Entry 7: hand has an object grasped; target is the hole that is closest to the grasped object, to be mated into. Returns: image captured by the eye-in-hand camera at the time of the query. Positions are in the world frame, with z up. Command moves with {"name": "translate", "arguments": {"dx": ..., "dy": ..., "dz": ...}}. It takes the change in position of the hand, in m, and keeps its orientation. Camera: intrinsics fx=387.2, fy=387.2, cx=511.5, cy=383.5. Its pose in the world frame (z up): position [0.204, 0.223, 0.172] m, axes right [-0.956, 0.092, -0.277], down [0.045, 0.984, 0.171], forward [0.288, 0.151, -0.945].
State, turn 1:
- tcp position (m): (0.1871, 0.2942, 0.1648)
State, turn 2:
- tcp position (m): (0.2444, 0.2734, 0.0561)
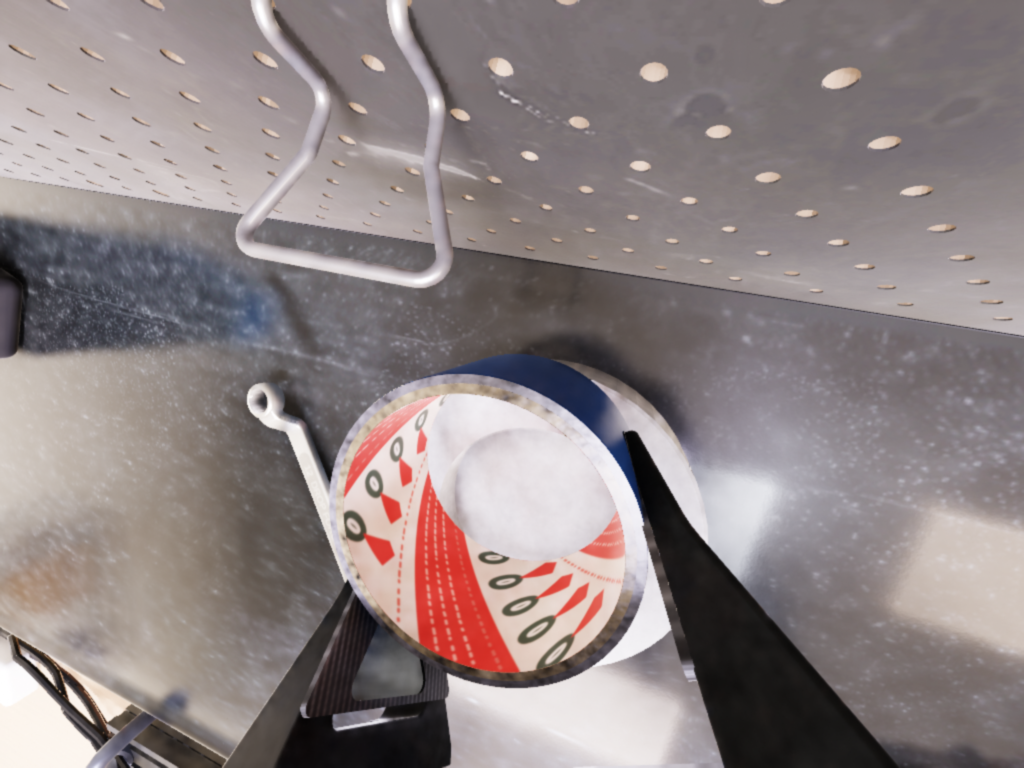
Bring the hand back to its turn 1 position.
{"name": "translate", "arguments": {"dx": -0.0573, "dy": 0.0208, "dz": 0.1087}}
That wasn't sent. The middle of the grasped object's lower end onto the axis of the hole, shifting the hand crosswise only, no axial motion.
{"name": "translate", "arguments": {"dx": 0.0013, "dy": 0.0309, "dz": 0.0000}}
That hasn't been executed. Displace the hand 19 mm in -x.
{"name": "translate", "arguments": {"dx": -0.0190, "dy": 0.0000, "dz": 0.0000}}
